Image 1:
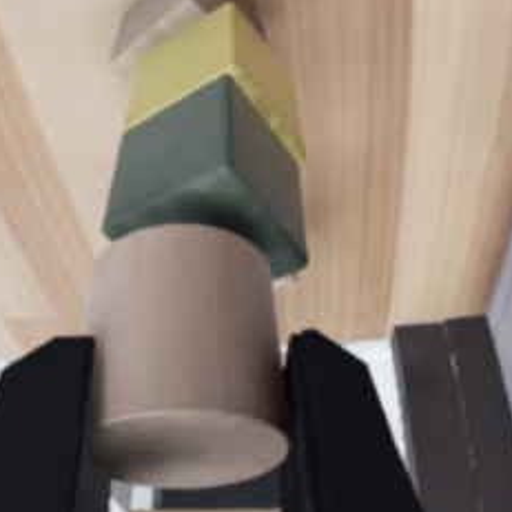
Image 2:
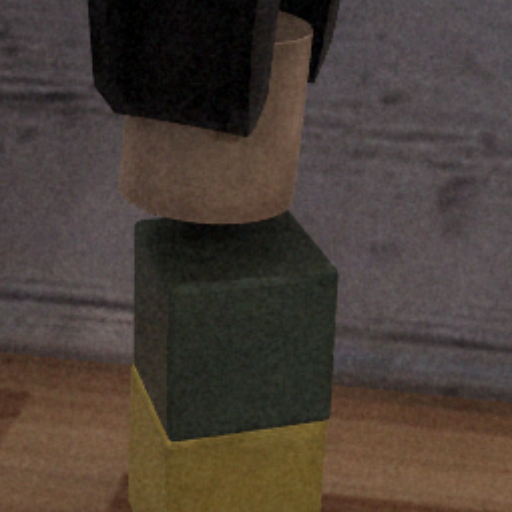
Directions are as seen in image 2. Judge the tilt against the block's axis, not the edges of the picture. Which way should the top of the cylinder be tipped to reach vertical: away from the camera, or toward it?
toward

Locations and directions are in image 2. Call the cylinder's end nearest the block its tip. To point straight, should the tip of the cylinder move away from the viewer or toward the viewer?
away

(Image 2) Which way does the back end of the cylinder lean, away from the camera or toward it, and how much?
Away from the camera, 3 degrees.

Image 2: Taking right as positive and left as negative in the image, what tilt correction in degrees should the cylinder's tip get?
3°

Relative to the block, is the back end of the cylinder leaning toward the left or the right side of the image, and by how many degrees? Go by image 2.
Toward the right side, 3 degrees

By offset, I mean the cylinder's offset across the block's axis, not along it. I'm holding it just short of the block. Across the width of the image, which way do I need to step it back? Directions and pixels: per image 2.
To the right.

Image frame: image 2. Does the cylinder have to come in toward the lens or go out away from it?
out
